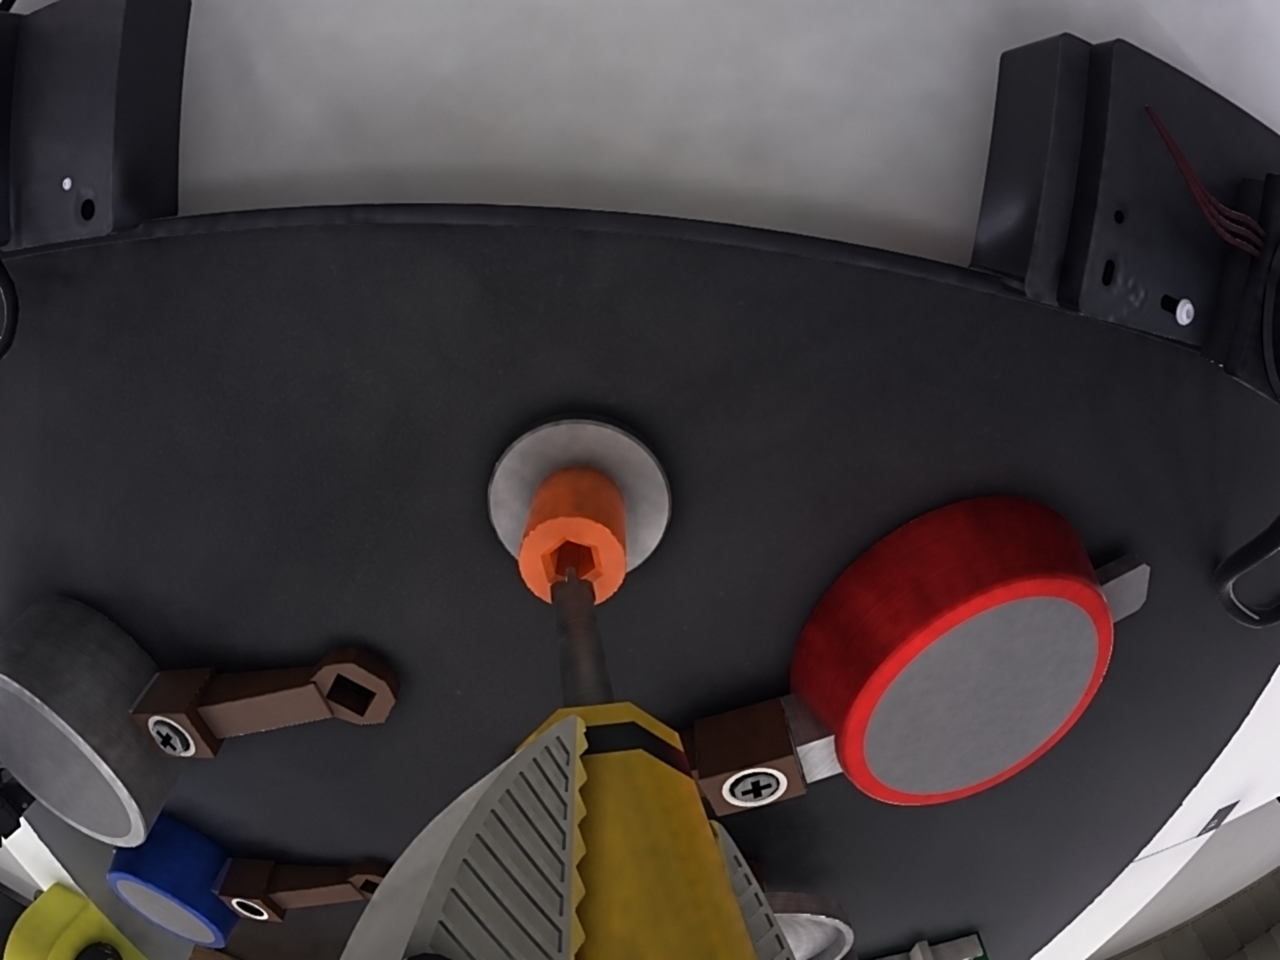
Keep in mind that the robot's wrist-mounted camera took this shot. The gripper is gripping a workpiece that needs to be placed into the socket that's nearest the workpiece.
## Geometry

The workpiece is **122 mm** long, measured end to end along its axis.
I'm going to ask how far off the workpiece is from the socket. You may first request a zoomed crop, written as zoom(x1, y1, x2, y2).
zoom(450, 480, 660, 690)
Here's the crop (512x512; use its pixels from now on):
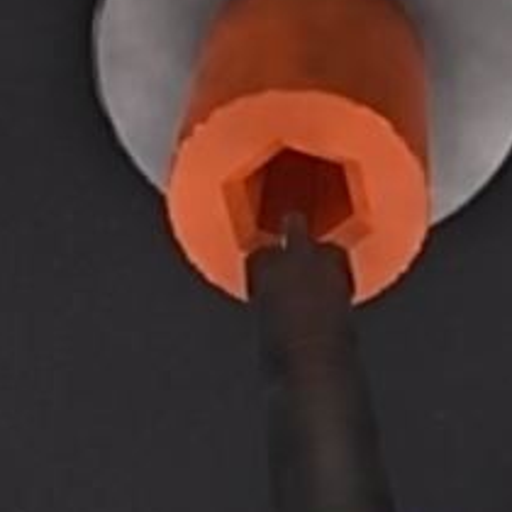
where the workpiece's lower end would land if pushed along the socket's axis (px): (302, 189)
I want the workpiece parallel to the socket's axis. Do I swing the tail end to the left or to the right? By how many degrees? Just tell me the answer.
6 degrees left
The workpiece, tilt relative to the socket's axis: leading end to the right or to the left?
left
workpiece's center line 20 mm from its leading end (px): (309, 349)
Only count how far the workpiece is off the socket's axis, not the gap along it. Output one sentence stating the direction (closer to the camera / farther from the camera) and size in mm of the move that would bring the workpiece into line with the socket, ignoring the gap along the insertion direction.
Move it 2.2 mm farther from the camera.
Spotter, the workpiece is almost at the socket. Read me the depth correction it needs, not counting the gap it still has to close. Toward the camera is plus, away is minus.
-2.2 mm
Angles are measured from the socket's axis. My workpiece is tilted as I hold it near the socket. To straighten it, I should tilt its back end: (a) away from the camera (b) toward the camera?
a
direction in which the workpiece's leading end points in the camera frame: [-0.16, -0.28, 0.95]
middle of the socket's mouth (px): (297, 207)
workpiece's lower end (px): (295, 251)
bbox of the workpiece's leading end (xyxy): [241, 202, 349, 298]
